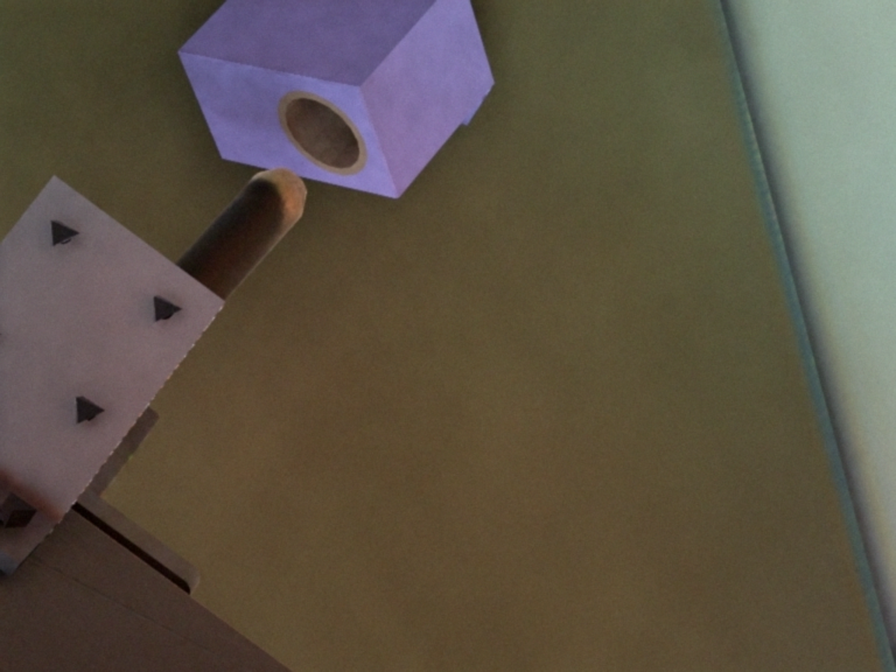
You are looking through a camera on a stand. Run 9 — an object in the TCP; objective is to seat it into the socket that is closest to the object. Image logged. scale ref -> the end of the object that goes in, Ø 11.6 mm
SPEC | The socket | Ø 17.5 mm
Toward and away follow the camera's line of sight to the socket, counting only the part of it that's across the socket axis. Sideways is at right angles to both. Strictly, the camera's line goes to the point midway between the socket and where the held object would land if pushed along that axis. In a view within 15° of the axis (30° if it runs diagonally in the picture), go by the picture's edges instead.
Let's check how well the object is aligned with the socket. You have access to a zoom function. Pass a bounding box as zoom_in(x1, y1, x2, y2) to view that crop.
zoom_in(190, 60, 500, 370)
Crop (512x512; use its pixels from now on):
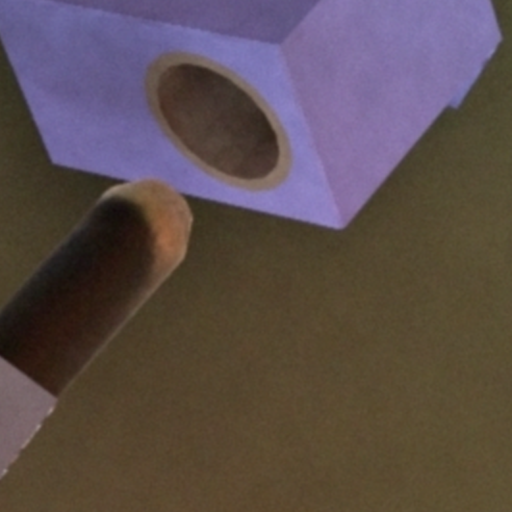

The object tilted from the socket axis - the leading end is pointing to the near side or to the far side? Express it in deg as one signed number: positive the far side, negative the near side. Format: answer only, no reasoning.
0

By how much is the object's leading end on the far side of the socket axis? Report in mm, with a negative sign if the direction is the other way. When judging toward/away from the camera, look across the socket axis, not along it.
-5.3

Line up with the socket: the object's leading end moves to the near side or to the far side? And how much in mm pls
5.3 mm to the far side
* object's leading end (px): [164, 203]
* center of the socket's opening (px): [217, 122]
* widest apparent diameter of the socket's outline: 148 px
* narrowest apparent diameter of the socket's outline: 80 px
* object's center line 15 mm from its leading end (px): [88, 287]
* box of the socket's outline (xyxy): [157, 63, 279, 179]
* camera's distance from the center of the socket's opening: 41.8 cm
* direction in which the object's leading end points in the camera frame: [0.53, -0.66, 0.53]
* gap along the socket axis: 16.7 mm
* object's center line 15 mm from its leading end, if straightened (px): [89, 288]
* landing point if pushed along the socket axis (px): [244, 112]
